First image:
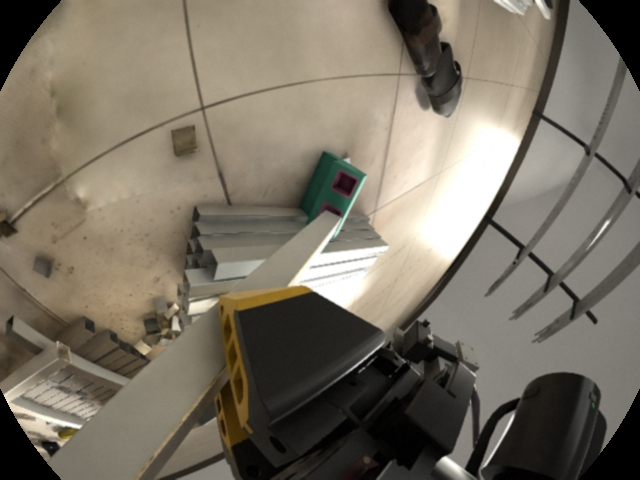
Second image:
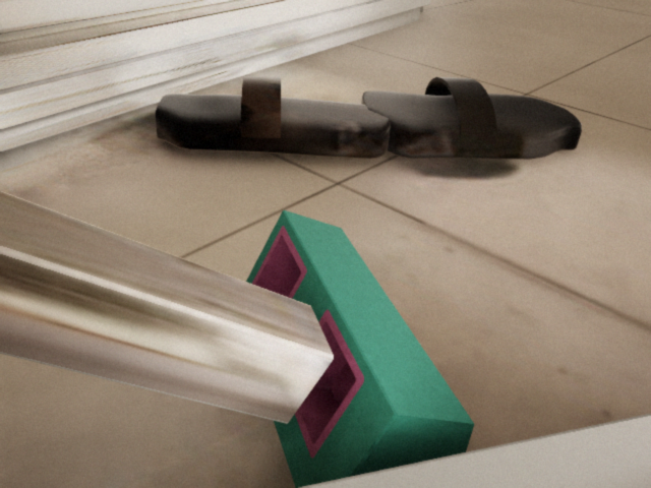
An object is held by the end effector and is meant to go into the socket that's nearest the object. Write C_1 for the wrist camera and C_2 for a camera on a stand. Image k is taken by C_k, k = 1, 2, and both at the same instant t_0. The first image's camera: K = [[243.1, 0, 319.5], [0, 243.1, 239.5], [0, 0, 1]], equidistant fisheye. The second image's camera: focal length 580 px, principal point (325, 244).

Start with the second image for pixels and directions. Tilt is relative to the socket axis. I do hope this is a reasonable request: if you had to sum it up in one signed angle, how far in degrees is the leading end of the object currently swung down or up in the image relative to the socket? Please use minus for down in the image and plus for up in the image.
-7°
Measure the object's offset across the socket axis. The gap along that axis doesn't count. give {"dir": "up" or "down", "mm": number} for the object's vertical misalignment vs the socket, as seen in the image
{"dir": "up", "mm": 3.9}
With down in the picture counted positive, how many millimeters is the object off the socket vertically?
-3.9 mm
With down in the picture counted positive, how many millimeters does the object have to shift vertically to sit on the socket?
3.9 mm
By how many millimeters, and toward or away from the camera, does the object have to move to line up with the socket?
5.5 mm away from the camera.
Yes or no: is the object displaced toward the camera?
Yes
